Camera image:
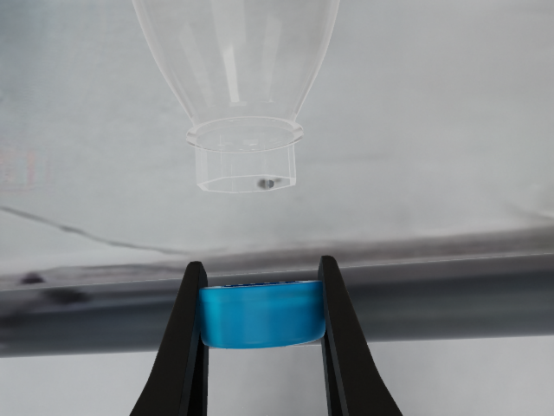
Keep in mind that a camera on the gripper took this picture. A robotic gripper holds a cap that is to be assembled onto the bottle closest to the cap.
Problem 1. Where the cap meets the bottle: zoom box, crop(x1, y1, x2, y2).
crop(110, 110, 380, 380)
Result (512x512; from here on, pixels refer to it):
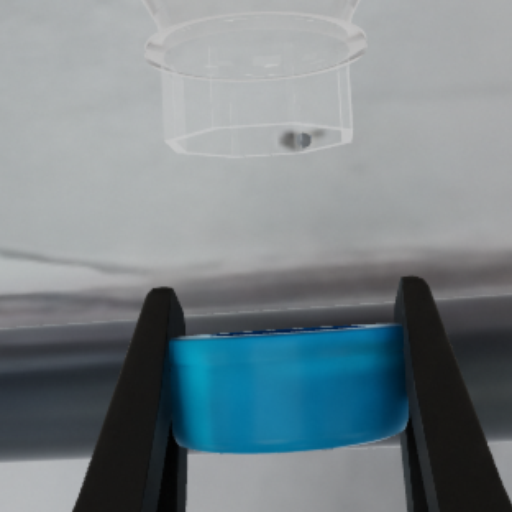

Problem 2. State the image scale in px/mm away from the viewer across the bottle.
1.2

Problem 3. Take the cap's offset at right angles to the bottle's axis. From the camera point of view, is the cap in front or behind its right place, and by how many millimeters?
Behind, 3 mm

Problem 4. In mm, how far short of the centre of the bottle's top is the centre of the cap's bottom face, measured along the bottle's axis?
26 mm

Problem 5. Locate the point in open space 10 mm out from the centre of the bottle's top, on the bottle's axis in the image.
(265, 213)

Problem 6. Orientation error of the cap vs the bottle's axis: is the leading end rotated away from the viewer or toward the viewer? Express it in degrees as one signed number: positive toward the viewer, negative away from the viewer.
-1

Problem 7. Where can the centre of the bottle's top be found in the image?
(261, 141)

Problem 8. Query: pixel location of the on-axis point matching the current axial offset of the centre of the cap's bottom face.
(271, 332)

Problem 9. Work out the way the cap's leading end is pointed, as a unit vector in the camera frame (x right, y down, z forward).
[-0.06, -0.99, 0.13]

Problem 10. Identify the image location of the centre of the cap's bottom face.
(286, 330)

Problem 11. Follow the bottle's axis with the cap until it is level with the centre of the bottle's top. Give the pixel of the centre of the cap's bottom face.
(275, 144)

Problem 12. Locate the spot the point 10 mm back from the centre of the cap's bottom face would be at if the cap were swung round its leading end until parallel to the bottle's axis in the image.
(290, 404)

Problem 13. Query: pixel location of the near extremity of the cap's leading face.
(287, 333)

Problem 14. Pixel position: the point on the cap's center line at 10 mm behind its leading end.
(290, 404)
